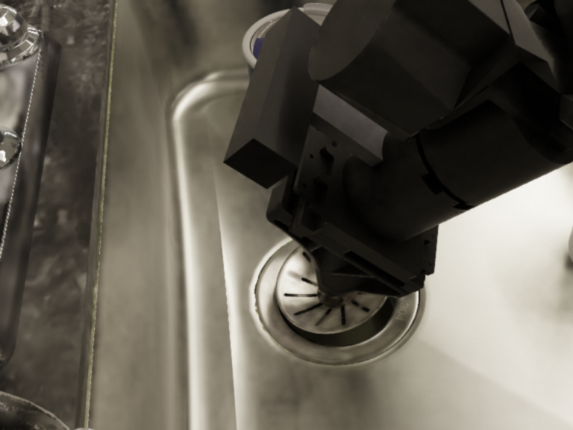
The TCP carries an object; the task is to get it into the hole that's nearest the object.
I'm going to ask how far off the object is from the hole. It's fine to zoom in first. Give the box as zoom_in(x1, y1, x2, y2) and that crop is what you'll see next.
zoom_in(170, 80, 520, 430)
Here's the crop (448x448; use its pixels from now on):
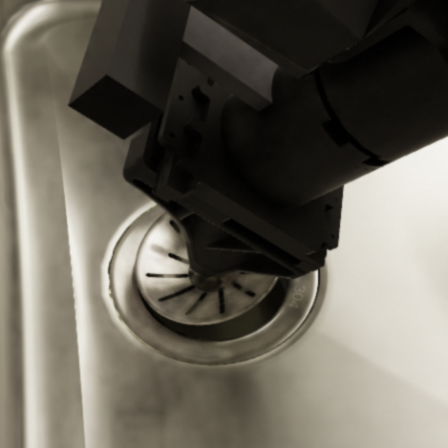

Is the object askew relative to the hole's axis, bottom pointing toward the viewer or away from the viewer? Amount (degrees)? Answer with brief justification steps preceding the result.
Bottom at (215, 270)
10 mm back along its center line: (211, 260)
If it were straight, that would be at (215, 259)
The difference has a component of 0.4 px toward the viewer
At about 1.51 px/mm, that's 0.4 / 1.51 = 0.3 mm
Its back end leans asin(0.3 / 10) = 2° that way, so its bottom points away from the viewer
Final answer: 2° away

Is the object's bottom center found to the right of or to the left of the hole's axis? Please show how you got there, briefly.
Bottom at (215, 270), hole at (212, 269)
Gap along the axis ≈ 5.4 mm
Pushed straight in, it lands at (216, 276)
Its miss has a component of 3.2 px to the right
Scale that way ≈ 1.81 px/mm
Offset = 3.2 / 1.81 = 1.8 mm
Final answer: right

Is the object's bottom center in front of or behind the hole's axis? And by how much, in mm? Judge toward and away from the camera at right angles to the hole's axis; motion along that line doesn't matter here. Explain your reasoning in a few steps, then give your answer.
Bottom at (215, 270), hole at (212, 269)
Gap along the axis ≈ 5.4 mm
Pushed straight in, it lands at (216, 276)
Its miss has a component of 6.6 px toward the viewer
Scale that way ≈ 1.49 px/mm
Offset = 6.6 / 1.49 = 4.4 mm
Final answer: 4.4 mm in front
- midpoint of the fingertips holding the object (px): (200, 258)
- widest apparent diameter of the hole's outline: 217 px
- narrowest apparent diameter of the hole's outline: 178 px
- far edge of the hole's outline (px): (208, 187)
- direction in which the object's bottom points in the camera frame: [0.30, 0.62, 0.73]
